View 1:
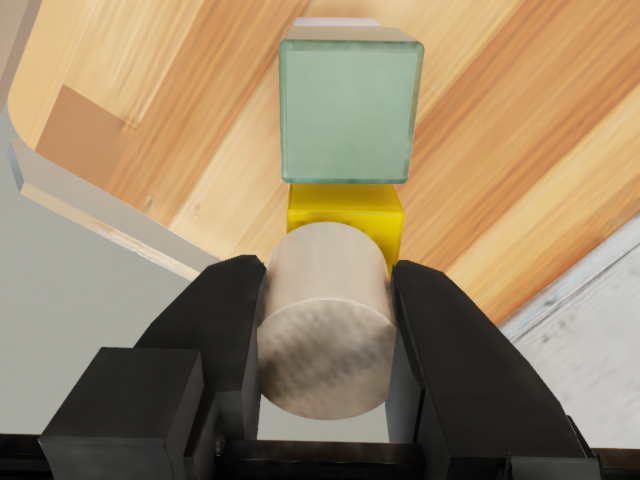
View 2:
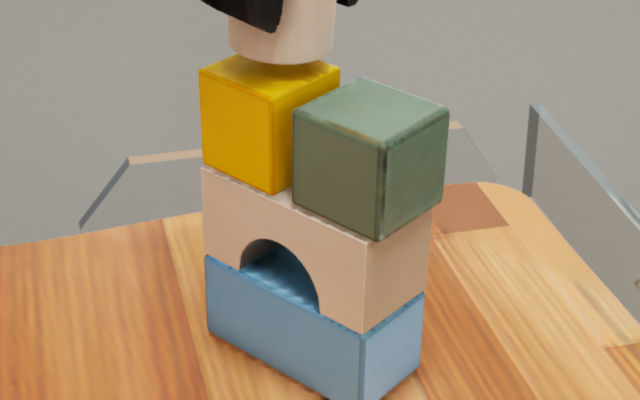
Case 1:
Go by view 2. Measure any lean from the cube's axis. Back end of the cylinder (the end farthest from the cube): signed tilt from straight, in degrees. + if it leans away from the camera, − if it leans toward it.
-2°

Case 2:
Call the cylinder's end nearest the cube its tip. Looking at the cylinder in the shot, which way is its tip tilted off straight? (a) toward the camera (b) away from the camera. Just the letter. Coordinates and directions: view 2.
b

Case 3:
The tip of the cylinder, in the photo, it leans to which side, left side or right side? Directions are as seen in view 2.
left

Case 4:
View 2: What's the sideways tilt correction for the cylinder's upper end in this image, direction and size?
Left, 3°

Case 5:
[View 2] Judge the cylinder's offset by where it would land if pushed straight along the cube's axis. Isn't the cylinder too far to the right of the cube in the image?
Yes

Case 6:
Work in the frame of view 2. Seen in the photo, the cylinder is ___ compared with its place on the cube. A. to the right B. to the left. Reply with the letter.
A

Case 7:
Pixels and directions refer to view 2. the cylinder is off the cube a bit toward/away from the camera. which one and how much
away, 3.1 mm
